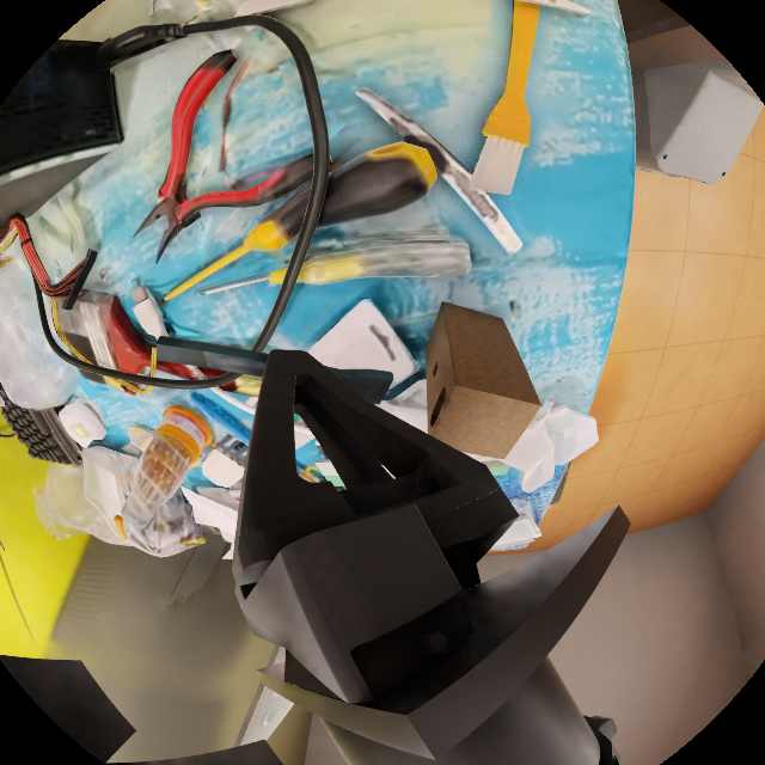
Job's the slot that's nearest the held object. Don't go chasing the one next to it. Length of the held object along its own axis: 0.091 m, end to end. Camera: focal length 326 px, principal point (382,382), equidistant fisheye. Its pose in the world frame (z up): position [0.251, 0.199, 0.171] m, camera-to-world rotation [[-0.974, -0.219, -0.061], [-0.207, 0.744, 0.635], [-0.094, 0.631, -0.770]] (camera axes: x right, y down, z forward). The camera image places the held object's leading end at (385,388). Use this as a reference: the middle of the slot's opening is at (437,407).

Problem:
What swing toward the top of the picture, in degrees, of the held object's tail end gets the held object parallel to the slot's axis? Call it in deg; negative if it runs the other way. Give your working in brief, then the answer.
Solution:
Leading end at (385,388)
50 mm back along its center line: (265,369)
If it were straight, that would be at (271,362)
The difference has a component of 7.6 px toward the bottom of the picture
At about 2.53 px/mm, that's 7.6 / 2.53 = 3.0 mm
Its tail end leans asin(3.0 / 50) = 3° that way, so its leading end points toward the top of the picture
Answer: 3
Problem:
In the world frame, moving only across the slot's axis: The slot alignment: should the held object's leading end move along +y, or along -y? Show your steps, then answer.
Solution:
Move toward the bottom of the picture ≈ 3.2 mm, along [0.00, 0.75, 0.66]
Move to the far side ≈ 2.4 mm, along [0.00, 0.66, -0.75]
y: 3.2 × 0.75 + 2.4 × 0.66 = 4.0 mm
Answer: +y
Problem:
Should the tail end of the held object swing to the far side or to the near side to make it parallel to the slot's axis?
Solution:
Far side
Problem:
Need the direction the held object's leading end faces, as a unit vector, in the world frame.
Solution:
[-0.91, 0.22, -0.35]
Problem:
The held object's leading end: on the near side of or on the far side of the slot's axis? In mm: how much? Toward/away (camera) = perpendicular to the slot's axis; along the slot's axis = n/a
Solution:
Near side, 2.4 mm
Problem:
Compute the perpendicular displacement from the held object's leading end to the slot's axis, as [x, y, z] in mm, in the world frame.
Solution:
[0.0, 4.0, 0.3]
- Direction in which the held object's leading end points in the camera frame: [0.87, 0.15, 0.47]
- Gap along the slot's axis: 24.5 mm
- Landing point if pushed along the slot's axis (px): (440,400)
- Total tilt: 24°
